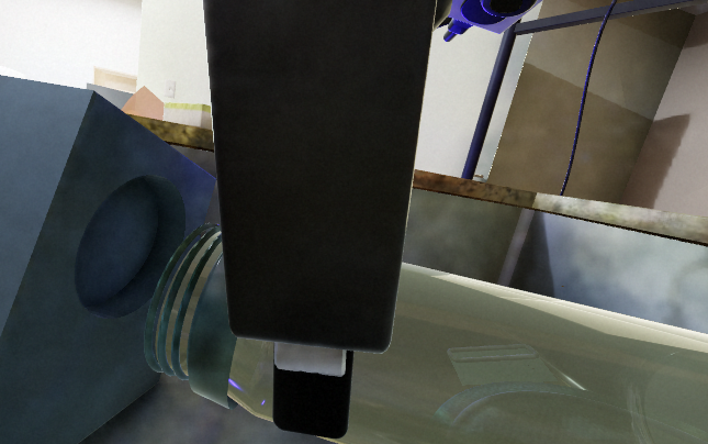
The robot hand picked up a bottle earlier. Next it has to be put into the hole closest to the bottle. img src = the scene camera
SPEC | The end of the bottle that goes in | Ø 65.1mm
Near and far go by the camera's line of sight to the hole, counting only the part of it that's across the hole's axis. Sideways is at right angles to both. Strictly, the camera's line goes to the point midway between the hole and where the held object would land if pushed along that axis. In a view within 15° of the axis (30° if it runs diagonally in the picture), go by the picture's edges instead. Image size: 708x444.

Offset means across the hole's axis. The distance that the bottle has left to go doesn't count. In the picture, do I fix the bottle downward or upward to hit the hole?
Fix it upward in the picture.
